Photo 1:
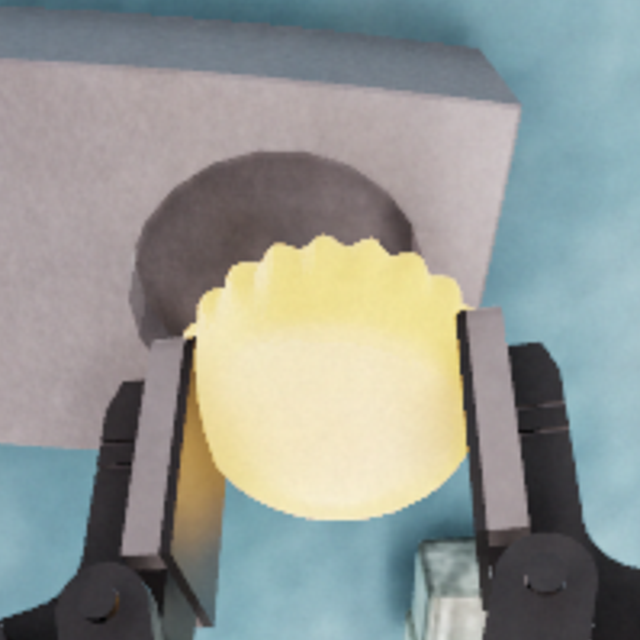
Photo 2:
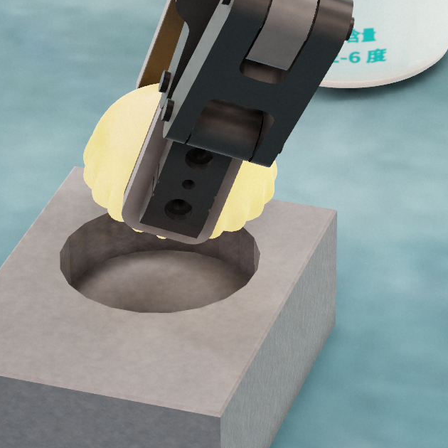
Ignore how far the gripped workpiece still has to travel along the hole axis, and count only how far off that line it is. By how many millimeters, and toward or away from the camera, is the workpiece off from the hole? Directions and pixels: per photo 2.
7.8 mm away from the camera.
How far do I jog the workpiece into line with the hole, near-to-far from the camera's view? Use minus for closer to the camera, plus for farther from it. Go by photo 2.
-7.8 mm
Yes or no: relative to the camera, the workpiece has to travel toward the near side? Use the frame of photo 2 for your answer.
Yes
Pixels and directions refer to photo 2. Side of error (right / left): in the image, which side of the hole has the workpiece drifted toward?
Right
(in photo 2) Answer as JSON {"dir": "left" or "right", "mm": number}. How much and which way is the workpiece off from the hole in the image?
{"dir": "right", "mm": 5.0}
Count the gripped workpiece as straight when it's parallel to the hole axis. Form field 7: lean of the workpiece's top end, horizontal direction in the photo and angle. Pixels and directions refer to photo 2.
Right, 5.6°
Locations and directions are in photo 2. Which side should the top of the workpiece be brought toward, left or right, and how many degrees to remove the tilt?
Left, 5.6°
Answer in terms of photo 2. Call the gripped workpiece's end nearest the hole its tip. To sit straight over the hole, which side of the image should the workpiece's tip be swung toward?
Right
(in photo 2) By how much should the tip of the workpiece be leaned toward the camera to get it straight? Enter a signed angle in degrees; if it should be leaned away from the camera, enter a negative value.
7.9°
